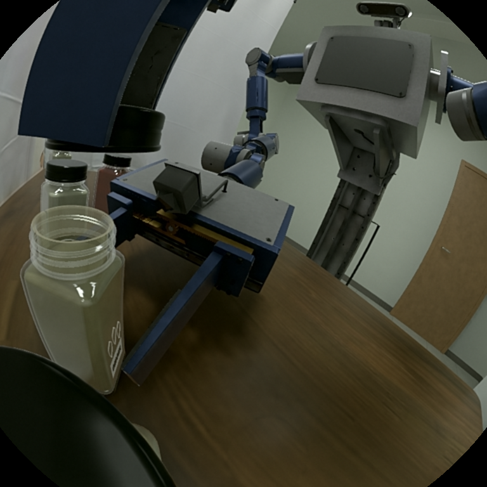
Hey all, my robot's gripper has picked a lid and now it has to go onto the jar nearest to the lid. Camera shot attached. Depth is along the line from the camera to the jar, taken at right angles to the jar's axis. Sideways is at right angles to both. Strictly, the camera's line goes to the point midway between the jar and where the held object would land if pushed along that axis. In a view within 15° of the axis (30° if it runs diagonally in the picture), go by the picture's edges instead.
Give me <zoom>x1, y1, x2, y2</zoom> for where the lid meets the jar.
<zoom>40, 100, 240, 300</zoom>
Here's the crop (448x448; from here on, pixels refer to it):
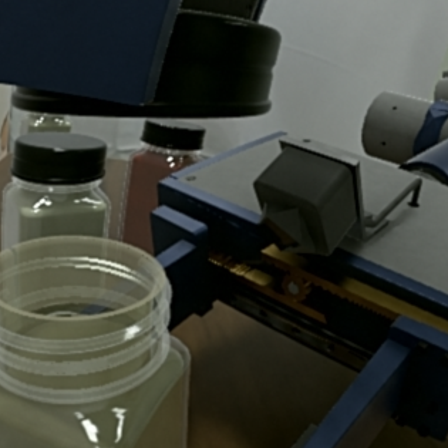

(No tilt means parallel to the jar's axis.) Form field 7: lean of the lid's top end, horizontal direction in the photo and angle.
Left, 6°

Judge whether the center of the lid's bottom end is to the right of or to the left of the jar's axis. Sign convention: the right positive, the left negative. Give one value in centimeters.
0.79

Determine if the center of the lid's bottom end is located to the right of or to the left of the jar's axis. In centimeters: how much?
Right, 0.79 cm

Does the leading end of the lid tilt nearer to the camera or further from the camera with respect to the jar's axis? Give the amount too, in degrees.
Further, 1°

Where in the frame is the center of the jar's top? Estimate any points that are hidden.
(73, 270)

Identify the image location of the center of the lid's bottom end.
(141, 99)

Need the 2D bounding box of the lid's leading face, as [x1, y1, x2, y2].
[10, 88, 270, 119]

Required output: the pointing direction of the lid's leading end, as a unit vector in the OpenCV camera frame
[-0.27, 0.86, 0.44]

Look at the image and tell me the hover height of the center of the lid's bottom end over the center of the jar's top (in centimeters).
3.01 cm

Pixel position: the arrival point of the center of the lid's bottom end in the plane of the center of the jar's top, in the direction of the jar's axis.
(115, 282)
